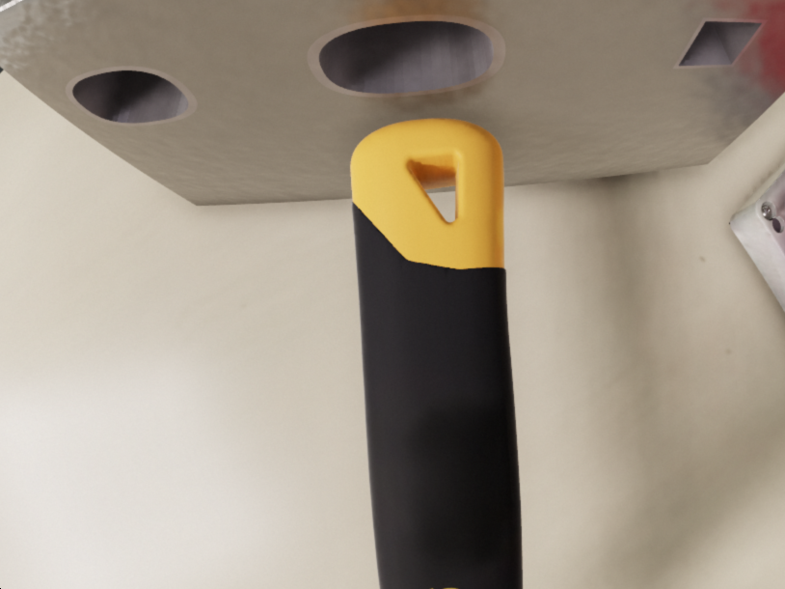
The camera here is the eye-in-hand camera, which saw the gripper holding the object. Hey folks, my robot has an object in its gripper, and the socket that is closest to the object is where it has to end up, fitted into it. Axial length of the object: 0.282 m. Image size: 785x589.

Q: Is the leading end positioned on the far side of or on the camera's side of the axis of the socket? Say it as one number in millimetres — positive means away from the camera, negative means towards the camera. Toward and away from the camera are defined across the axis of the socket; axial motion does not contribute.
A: 21
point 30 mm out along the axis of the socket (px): [410, 197]
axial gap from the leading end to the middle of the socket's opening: 7 mm
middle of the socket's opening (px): [406, 60]

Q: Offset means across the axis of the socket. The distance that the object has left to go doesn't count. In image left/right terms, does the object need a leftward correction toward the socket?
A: Yes

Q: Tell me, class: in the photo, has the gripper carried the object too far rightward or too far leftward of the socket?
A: It has carried it too far rightward.
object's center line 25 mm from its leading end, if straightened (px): [430, 233]

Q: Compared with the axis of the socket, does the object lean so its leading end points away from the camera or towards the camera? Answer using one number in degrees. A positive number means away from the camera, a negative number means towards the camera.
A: -1

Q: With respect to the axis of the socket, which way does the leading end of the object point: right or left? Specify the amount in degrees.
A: 0 degrees

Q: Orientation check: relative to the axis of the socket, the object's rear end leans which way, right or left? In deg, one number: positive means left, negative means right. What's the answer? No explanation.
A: 0
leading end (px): [424, 133]
